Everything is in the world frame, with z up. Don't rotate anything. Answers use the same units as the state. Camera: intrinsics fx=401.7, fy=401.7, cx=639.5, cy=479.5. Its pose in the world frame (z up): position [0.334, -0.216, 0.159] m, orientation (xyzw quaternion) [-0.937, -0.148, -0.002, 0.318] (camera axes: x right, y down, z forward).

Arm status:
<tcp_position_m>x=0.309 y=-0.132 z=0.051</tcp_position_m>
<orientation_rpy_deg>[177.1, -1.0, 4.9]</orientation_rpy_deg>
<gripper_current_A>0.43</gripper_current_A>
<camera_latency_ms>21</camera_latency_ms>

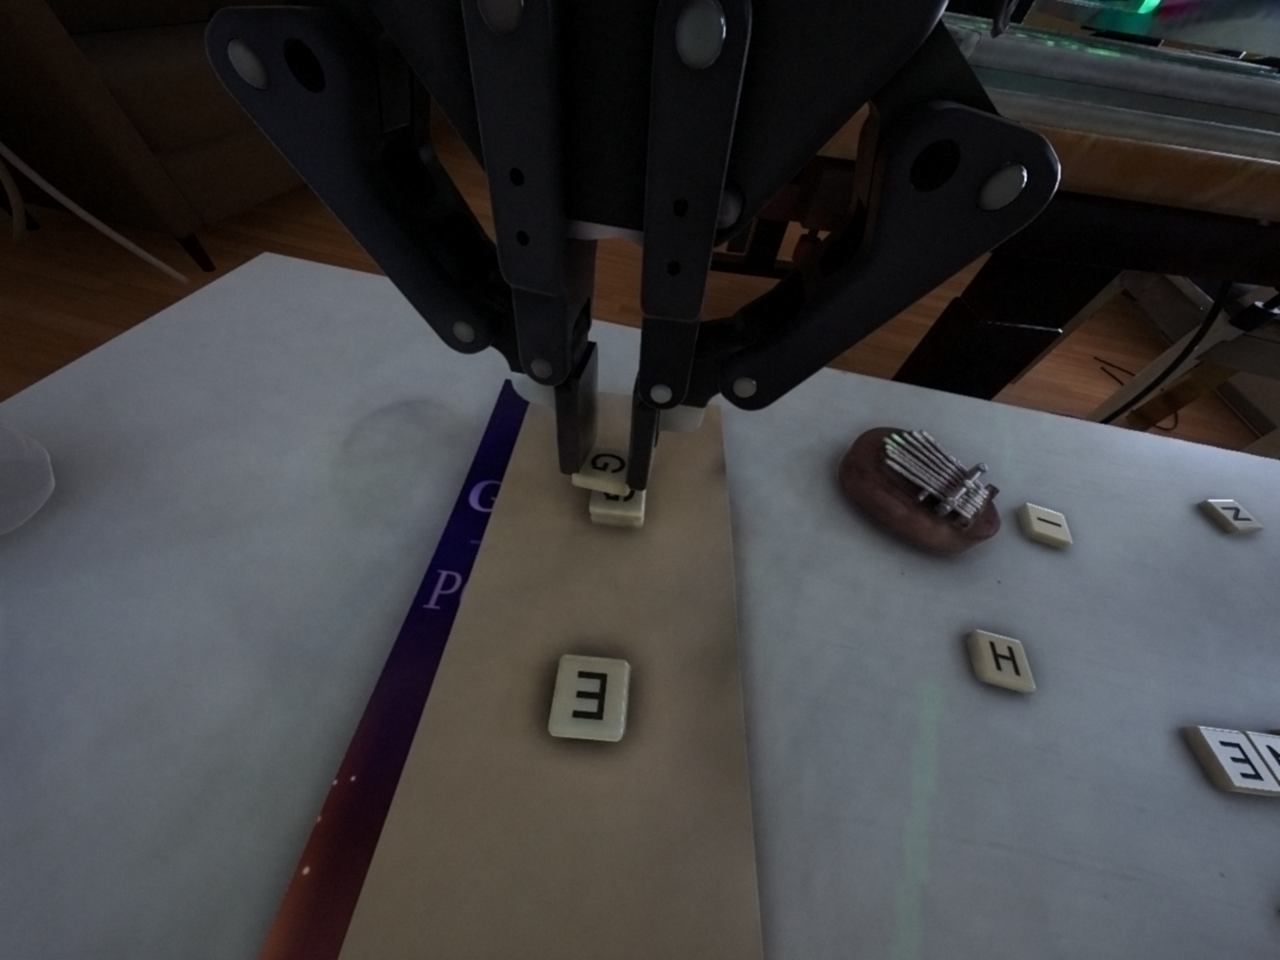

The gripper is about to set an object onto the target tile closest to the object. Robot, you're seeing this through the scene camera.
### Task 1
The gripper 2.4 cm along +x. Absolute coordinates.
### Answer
x=0.333 y=-0.132 z=0.051

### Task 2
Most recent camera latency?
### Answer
21 ms
